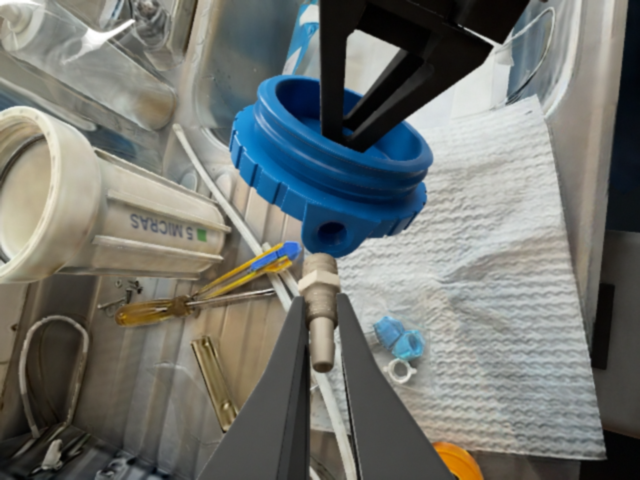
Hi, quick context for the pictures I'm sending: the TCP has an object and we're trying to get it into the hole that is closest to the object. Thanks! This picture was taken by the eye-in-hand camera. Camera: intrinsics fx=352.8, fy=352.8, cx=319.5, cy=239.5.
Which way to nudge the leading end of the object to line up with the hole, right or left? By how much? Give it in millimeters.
6.0 mm right

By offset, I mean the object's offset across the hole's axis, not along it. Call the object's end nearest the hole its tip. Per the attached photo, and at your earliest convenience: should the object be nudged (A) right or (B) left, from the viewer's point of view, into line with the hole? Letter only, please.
A

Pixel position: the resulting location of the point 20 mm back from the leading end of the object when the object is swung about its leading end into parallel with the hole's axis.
(321, 306)

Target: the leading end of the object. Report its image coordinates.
(319, 265)

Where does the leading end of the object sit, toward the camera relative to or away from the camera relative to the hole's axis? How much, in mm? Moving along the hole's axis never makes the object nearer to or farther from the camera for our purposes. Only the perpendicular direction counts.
5.6 mm toward

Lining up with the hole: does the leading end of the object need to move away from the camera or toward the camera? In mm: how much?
5.6 mm away

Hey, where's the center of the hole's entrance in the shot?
(332, 236)

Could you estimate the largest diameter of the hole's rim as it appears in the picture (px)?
39

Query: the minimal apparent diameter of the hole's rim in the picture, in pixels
29

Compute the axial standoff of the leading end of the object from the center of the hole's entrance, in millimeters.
22.5

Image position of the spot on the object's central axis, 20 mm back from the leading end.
(321, 303)

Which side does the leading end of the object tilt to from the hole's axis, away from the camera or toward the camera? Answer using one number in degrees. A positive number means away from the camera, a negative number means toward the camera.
4

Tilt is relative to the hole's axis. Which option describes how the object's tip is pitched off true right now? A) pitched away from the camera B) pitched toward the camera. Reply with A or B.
A

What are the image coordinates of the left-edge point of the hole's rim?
(313, 238)

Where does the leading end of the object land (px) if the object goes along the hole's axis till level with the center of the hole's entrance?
(318, 228)

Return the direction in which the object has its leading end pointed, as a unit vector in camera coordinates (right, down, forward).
[-0.02, -0.60, 0.80]
